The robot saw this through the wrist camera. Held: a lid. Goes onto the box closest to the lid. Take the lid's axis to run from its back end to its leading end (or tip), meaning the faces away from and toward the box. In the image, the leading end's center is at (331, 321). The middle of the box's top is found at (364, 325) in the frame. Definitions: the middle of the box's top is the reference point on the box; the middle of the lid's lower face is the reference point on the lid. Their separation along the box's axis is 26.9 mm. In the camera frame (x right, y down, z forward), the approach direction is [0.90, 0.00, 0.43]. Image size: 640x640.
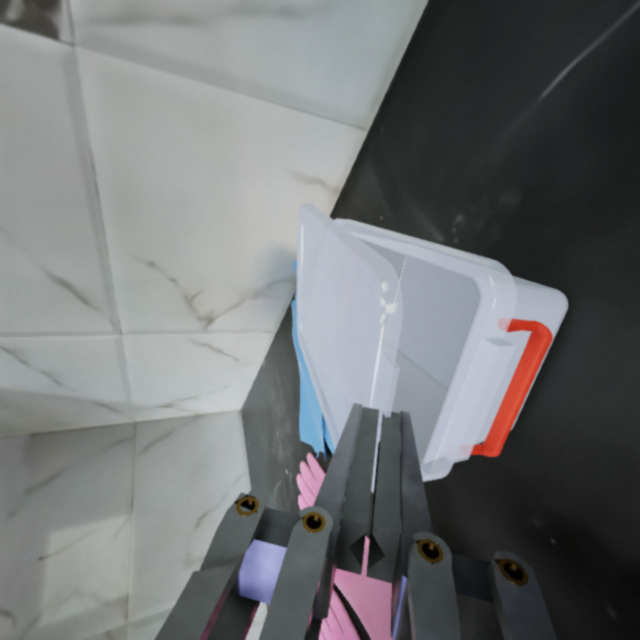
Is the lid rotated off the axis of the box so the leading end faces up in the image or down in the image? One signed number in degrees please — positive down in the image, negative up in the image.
-4

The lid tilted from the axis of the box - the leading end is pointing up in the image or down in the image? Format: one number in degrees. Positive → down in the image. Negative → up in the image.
-4

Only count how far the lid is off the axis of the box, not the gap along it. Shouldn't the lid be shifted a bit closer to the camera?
Yes

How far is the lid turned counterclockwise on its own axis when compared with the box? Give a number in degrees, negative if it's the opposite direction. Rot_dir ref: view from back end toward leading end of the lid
-4

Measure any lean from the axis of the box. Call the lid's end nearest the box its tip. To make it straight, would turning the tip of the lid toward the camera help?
No

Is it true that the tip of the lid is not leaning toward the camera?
No
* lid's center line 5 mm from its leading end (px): (324, 321)
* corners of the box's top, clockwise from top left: (323, 214), (526, 274), (432, 510), (302, 344)
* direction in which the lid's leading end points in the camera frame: [0.97, -0.07, 0.22]
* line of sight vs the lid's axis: 75°
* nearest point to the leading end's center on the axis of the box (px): (333, 325)
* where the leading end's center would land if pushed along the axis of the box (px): (361, 321)
